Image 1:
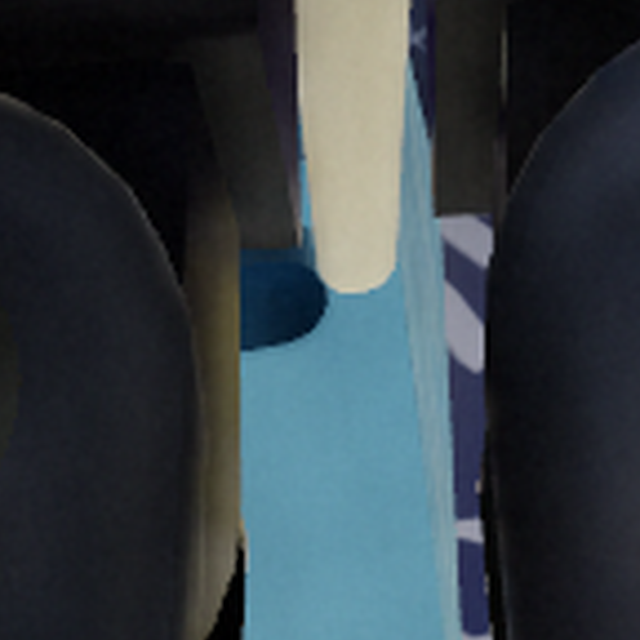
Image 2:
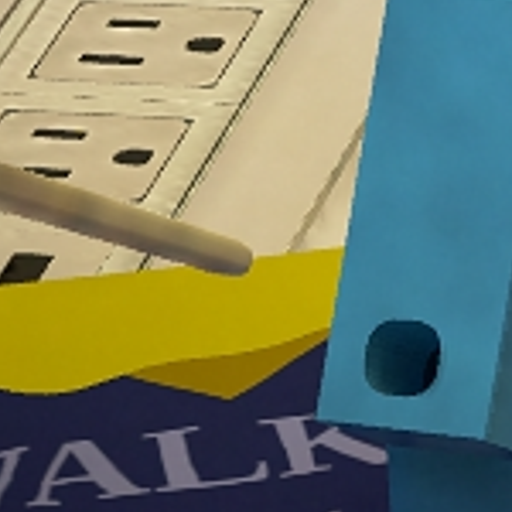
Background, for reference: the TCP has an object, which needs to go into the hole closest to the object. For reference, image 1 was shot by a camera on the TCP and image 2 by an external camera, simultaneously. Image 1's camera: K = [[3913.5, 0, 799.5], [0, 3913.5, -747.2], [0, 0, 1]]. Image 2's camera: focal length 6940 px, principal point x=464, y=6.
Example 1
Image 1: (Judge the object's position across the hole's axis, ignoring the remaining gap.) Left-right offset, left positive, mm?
-7 mm
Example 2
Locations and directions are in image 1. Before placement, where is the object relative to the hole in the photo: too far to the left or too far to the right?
It's too far to the right.
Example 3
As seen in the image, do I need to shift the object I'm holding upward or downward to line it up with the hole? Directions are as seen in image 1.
upward
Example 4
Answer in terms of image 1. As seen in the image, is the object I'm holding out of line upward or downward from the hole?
downward
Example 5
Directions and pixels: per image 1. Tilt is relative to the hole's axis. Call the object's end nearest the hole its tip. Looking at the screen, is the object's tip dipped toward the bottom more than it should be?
Yes
